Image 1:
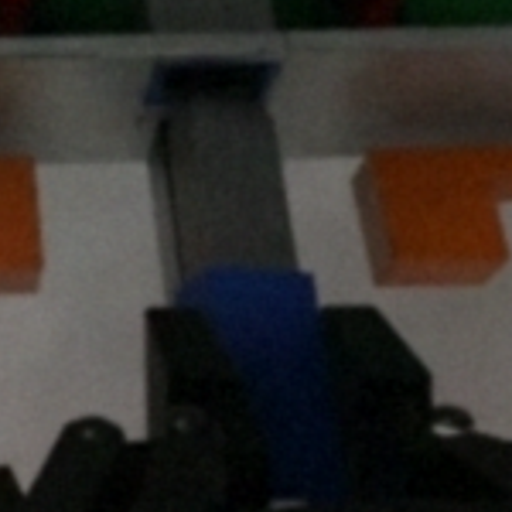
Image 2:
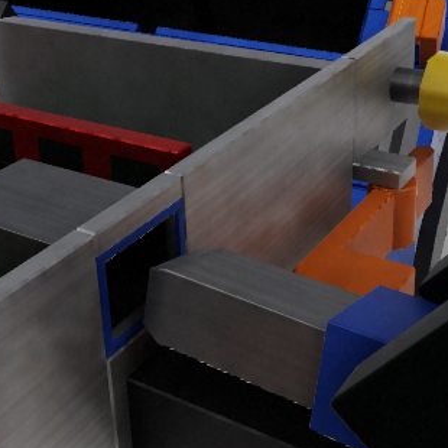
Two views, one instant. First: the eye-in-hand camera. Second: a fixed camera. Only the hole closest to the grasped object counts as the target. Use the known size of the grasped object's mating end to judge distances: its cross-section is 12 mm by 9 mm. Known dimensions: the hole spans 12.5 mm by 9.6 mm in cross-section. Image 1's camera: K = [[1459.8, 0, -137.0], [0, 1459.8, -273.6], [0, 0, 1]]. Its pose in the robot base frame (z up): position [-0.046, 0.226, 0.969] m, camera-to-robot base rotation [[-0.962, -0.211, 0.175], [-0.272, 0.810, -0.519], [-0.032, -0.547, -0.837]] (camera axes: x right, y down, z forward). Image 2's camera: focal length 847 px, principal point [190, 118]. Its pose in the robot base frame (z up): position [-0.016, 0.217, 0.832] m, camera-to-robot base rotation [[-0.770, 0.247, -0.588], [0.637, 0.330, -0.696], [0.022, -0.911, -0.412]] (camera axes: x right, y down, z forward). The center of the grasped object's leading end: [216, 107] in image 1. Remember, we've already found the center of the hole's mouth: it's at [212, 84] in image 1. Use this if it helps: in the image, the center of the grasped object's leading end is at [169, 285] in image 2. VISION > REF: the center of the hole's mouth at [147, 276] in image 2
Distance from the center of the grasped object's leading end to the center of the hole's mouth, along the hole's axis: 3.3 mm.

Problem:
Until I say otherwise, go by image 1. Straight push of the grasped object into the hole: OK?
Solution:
Not yet. Swing the grasped object's tail end 2 degrees to the near side, pivoting on its leading end. Roll it 14 degrees counterclockwise, as seen from its tail end. Then guide it straight in.

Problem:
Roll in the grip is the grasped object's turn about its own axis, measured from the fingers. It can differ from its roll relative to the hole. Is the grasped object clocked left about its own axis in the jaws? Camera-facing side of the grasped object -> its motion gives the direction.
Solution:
no

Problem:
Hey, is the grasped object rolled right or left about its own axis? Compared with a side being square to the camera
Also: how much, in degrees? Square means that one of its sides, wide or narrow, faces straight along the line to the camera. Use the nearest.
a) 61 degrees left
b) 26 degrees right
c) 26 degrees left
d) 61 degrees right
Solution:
b
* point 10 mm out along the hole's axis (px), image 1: [223, 154]
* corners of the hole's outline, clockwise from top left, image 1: [169, 68], [267, 67], [253, 98], [160, 100]
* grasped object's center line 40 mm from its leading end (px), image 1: [263, 425]
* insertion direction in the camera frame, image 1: [0.00, -0.78, 0.62]
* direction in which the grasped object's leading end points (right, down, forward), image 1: [0.00, -0.81, 0.59]
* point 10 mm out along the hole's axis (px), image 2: [215, 299]
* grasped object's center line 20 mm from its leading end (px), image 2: [319, 343]
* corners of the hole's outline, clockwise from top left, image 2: [109, 264], [175, 216], [180, 286], [116, 339]
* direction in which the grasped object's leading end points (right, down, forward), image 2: [-0.82, -0.21, 0.53]
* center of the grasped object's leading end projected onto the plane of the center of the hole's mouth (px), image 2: [148, 278]
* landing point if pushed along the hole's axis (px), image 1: [213, 85]
